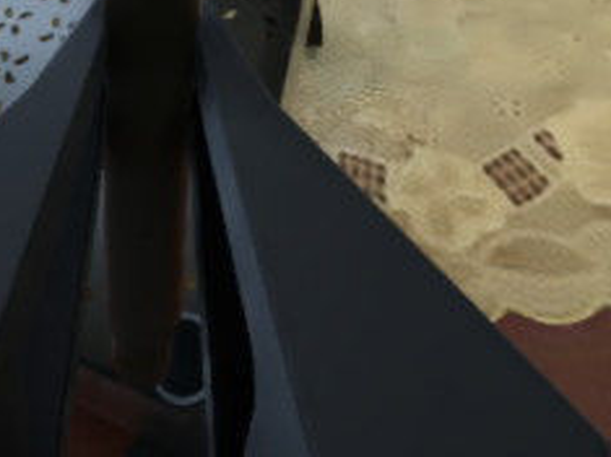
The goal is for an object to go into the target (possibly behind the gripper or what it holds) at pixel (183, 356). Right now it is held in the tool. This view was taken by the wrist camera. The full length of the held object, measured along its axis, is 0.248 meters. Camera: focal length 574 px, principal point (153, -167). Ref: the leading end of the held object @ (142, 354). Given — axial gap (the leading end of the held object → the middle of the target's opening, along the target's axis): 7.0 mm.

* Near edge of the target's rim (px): (194, 392)
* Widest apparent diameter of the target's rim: 75 px
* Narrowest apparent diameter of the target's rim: 59 px
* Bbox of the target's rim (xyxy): [153, 320, 212, 395]
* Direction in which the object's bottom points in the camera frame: [-0.02, 0.93, 0.36]
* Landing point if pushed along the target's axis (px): (146, 369)
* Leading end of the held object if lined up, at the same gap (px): (179, 341)
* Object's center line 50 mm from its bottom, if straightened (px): (101, 228)
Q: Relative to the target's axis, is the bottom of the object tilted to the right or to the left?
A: Left
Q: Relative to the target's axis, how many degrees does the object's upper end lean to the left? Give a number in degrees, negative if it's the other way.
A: -11
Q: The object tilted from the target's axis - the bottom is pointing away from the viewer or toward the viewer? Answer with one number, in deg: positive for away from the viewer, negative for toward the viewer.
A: -3
